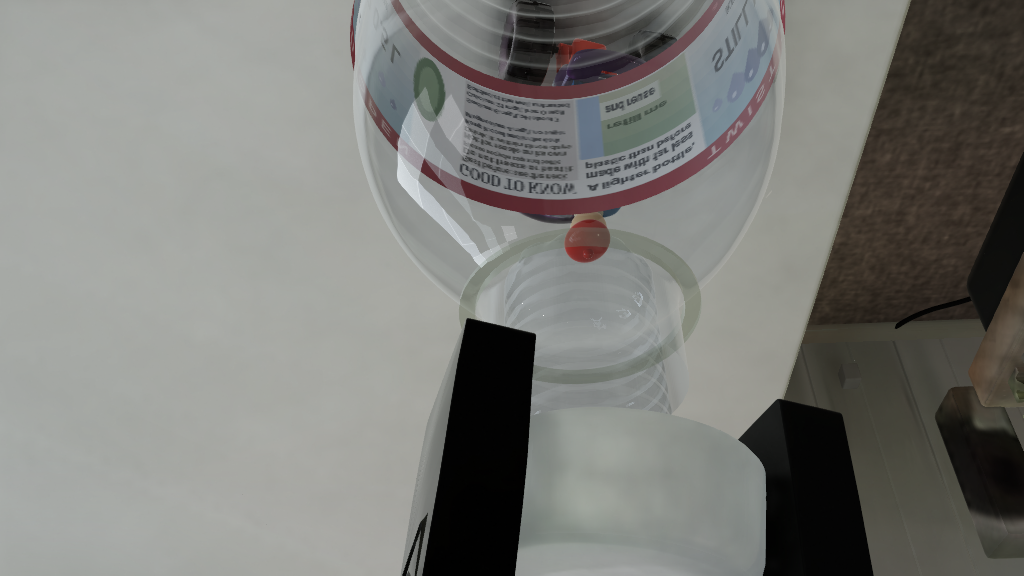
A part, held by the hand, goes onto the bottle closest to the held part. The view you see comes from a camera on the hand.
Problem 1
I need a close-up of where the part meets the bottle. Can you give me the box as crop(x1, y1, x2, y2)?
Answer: crop(450, 166, 860, 576)
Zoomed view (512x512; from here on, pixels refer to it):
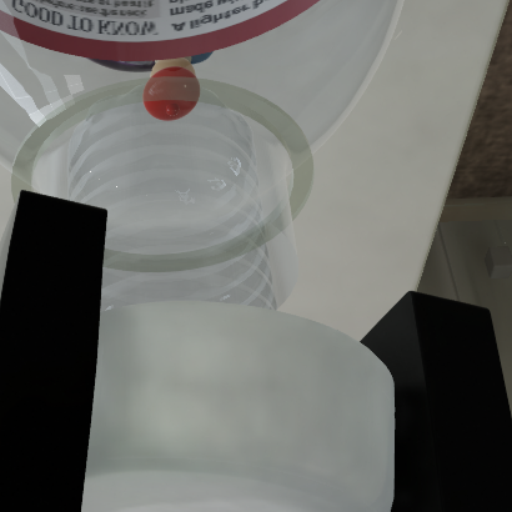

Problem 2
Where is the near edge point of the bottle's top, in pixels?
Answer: [159, 198]

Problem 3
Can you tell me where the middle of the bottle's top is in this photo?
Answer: [167, 279]

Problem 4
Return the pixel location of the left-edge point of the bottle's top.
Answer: [37, 288]

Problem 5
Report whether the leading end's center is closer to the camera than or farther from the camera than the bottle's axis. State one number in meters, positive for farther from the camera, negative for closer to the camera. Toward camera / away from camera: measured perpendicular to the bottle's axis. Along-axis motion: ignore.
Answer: 0.0025

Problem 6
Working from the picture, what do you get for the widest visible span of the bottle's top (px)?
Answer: 262

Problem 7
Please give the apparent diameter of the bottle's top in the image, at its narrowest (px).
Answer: 146

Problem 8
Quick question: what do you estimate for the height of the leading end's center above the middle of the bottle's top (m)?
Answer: 0.0080

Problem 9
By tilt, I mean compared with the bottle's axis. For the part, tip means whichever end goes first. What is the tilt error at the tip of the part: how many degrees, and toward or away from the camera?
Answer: 7° toward the camera

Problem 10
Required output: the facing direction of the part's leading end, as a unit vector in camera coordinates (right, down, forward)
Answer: [0.13, -0.83, 0.54]

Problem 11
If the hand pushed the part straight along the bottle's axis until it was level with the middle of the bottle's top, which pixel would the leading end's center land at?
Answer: [207, 292]

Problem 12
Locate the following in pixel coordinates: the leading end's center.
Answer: [215, 374]

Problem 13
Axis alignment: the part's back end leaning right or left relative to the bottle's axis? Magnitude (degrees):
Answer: 8 degrees left

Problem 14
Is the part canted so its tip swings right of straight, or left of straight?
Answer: Right

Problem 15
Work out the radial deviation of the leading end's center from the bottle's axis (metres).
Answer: 0.0042
